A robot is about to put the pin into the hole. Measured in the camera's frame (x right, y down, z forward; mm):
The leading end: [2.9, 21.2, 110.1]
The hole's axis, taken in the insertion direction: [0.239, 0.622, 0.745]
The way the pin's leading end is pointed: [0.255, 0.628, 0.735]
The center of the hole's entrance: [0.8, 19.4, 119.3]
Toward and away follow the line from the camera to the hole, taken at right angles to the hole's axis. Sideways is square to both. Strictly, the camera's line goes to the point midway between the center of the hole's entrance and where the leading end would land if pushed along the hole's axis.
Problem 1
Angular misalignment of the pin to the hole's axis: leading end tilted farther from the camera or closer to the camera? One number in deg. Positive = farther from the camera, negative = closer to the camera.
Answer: -1.0
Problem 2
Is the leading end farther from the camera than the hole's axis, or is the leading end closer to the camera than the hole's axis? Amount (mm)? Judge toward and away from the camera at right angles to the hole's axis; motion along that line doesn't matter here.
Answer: Closer, 8.0 mm
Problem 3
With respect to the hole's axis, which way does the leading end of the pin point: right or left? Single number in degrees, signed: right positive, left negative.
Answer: 0.7
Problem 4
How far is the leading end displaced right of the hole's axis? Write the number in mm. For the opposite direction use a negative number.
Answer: 0.6
